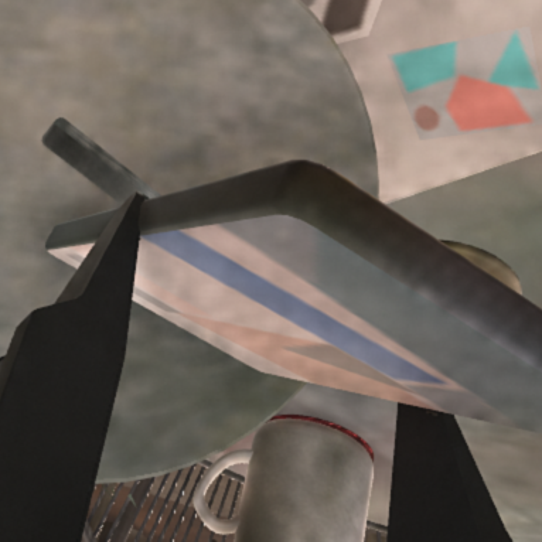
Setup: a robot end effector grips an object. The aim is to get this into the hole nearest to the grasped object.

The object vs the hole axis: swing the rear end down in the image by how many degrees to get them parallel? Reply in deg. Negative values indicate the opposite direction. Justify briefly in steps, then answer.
Leading end at x=160, y=300
50 mm back along its center line: x=264, y=307
If it were straight, that would be at x=254, y=382
The difference has a component of 69.6 px up in the image
At about 5.57 px/mm, that's 69.6 / 5.57 = 12.5 mm
Its rear end leans asin(12.5 / 50) = 14° that way, so its leading end points down in the image
=> 14

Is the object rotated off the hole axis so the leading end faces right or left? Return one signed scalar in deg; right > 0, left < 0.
-3

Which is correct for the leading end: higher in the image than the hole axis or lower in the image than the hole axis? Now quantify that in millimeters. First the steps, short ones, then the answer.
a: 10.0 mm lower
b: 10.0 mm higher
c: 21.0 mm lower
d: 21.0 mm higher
Leading end at x=160, y=300, hole at x=152, y=208
Gap along the axis ≈ 7.3 mm
Pushed straight in, it lands at x=151, y=292
Its miss has a component of 84.1 px down in the image
Scale that way ≈ 4.01 px/mm
Offset = 84.1 / 4.01 = 21.0 mm
=> c

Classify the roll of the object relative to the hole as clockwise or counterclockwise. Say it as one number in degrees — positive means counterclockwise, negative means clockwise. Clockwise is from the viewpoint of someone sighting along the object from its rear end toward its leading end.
6

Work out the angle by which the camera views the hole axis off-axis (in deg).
21 degrees

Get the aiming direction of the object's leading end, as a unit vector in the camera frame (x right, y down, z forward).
[-0.42, 0.23, 0.88]

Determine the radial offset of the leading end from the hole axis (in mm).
21.0 mm
